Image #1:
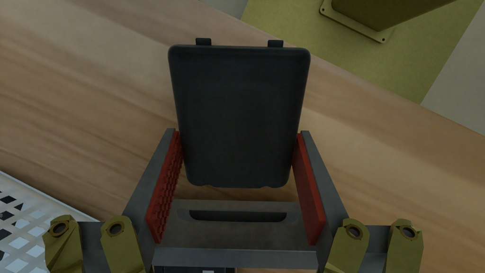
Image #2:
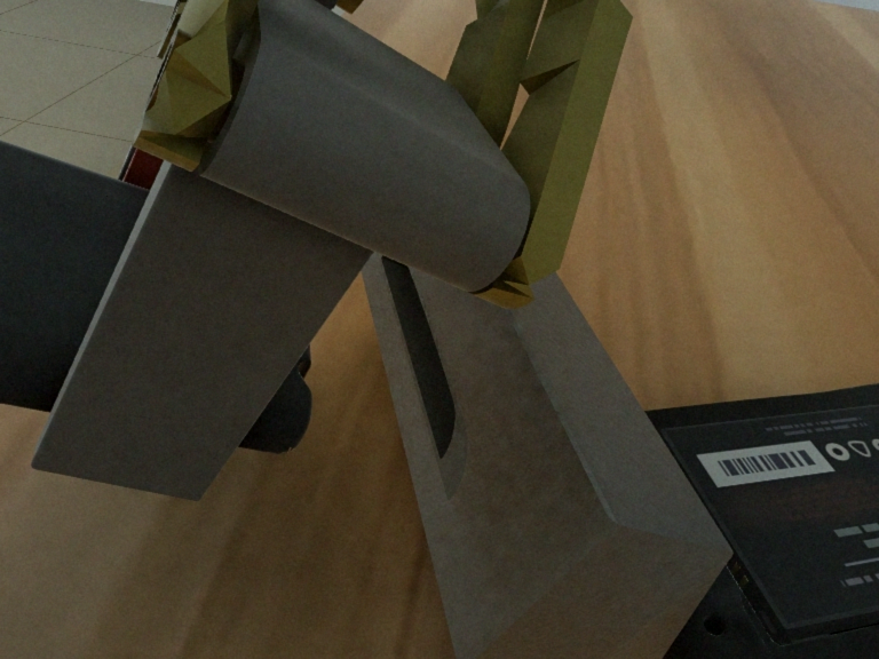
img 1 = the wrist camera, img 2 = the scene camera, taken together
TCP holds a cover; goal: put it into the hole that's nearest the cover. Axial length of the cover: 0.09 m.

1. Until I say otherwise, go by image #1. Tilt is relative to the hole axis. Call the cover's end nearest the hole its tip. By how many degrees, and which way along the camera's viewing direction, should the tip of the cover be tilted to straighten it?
4° away from the camera

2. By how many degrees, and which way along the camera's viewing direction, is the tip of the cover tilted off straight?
4° toward the camera

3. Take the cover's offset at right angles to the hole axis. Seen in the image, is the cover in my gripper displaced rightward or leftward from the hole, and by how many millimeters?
Leftward, 0.8 mm

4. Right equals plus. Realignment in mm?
0.8 mm

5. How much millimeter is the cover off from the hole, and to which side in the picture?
0.8 mm to the left

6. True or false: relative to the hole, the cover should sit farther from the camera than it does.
False

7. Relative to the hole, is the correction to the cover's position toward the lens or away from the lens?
Toward the lens
